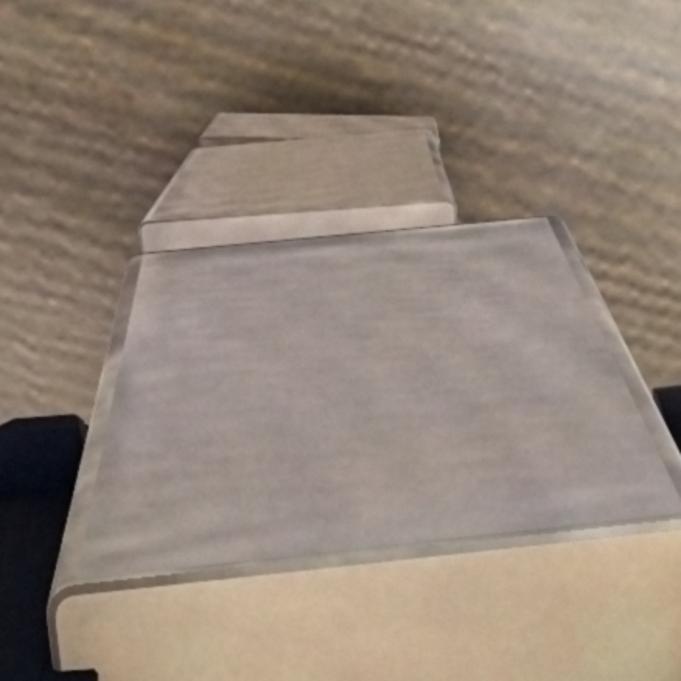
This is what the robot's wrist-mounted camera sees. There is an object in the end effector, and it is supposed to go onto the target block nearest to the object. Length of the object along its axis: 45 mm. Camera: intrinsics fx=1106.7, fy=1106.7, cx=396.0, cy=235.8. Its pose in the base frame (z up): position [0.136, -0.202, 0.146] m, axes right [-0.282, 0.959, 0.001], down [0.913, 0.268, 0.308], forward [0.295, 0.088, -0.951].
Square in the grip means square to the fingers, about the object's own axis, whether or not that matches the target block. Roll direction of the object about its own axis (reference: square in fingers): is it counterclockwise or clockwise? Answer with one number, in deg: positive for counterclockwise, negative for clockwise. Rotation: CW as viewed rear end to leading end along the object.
+2
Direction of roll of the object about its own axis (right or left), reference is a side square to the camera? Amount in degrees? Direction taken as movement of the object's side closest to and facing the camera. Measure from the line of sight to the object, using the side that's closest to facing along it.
6° left
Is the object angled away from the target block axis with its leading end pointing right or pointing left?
Left
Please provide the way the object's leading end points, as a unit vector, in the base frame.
[-0.13, -0.07, -0.99]
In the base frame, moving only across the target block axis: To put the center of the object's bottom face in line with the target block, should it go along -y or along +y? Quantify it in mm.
4.3 mm -y
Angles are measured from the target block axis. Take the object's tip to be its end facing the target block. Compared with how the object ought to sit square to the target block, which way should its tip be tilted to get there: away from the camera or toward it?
Away from the camera
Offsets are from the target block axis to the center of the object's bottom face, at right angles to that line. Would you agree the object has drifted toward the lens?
Yes
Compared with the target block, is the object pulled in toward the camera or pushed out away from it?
Pulled in
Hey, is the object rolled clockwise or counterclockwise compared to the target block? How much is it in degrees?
2° counterclockwise
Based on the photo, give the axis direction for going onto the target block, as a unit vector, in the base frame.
[0.00, 0.00, -1.00]
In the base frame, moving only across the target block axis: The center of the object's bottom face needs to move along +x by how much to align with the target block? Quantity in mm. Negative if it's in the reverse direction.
+8.4
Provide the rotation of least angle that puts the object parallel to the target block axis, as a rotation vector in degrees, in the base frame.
[4, -7, 0]
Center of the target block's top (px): (311, 349)
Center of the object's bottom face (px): (371, 406)
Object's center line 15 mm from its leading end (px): (374, 545)
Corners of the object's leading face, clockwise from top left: (127, 250), (566, 200), (581, 540), (207, 581)
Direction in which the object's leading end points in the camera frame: [-0.04, -0.44, 0.90]
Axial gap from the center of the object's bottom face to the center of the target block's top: 26.0 mm
